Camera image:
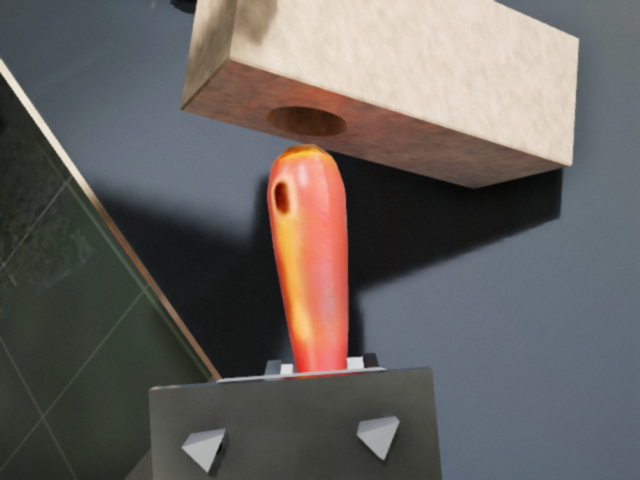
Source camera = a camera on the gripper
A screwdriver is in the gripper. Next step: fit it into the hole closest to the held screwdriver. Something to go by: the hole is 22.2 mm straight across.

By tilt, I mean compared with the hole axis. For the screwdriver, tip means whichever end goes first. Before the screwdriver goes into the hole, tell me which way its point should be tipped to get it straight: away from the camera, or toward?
Away
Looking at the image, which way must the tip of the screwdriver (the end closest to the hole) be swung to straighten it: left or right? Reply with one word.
right
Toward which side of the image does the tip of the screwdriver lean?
Left
